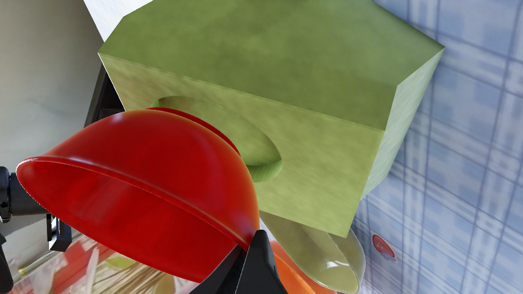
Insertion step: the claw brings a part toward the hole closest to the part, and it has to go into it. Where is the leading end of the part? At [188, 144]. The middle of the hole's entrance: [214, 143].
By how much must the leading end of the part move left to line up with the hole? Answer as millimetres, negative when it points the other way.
-11.5

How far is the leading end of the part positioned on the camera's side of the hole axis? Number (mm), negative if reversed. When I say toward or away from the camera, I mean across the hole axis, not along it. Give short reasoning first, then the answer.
Leading end at [188, 144], hole at [214, 143]
Gap along the axis ≈ 20.3 mm
Pushed straight in, it lands at [205, 111]
Its miss has a component of 24.8 px toward the camera
Scale that way ≈ 0.9 px/mm
Offset = 24.8 / 0.9 = 27.6 mm
Final answer: 27.6

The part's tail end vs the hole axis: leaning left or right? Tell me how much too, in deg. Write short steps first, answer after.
Leading end at [188, 144]
30 mm back along its center line: [160, 198]
If it were straight, that would be at [160, 198]
The difference has a component of 0.6 px right
At about 2.27 px/mm, that's 0.6 / 2.27 = 0.3 mm
Its tail end leans asin(0.3 / 30) = 1° that way, so its leading end points left
Final answer: Right, 1 degree

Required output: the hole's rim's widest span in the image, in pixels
145 px

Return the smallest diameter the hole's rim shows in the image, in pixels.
66 px

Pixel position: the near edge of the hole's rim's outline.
[232, 111]

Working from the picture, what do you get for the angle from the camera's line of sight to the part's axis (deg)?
64 degrees

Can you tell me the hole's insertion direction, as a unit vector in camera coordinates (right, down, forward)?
[0.34, -0.81, 0.48]

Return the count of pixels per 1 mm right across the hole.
1.8

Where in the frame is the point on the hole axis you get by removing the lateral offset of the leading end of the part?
[199, 174]
